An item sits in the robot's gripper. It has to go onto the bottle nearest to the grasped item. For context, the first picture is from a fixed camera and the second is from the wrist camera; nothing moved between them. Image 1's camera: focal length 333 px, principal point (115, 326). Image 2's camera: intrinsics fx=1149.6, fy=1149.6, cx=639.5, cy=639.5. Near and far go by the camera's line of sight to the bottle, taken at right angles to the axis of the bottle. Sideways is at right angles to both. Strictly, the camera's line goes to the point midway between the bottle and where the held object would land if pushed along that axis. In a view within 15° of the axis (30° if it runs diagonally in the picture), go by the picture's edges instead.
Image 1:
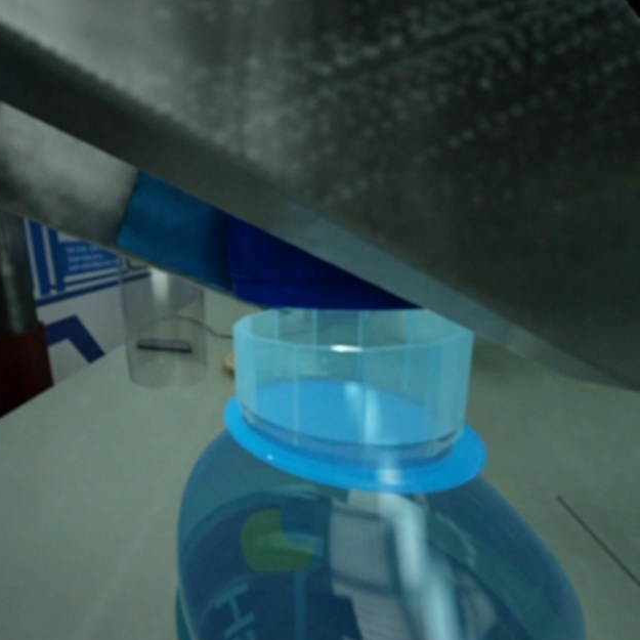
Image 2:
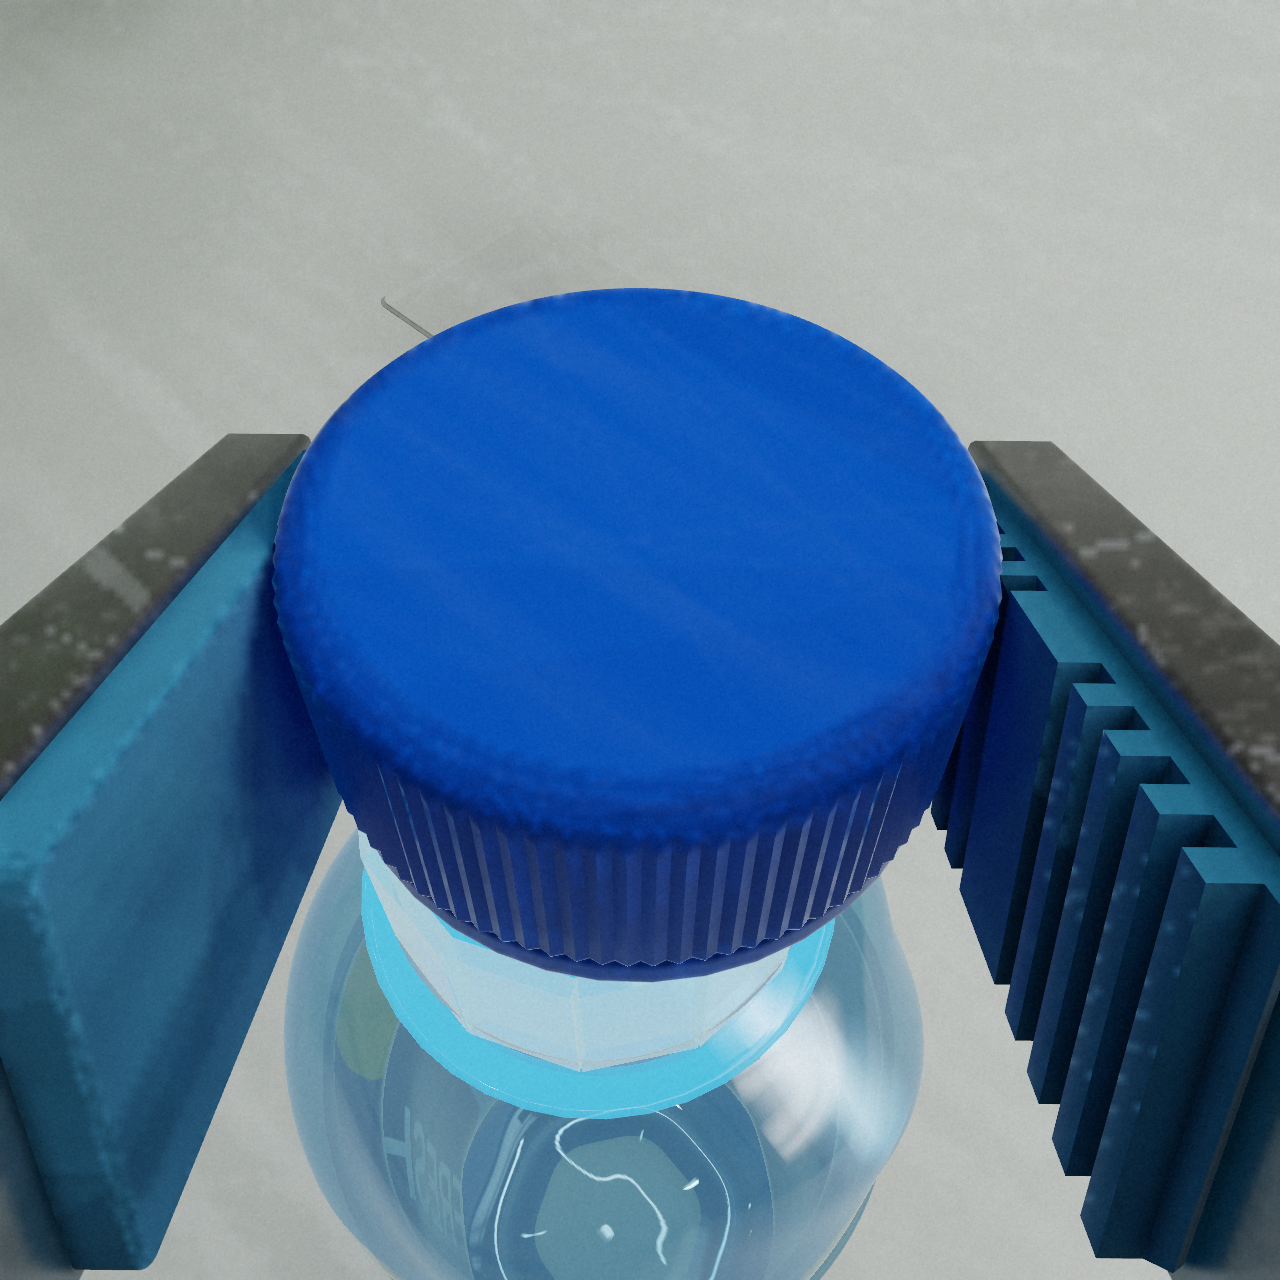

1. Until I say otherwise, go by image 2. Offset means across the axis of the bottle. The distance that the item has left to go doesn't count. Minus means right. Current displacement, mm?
-3.2 mm
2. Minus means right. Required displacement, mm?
3.2 mm
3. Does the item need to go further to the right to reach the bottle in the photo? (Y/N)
N
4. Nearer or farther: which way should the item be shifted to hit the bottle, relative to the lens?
Nearer
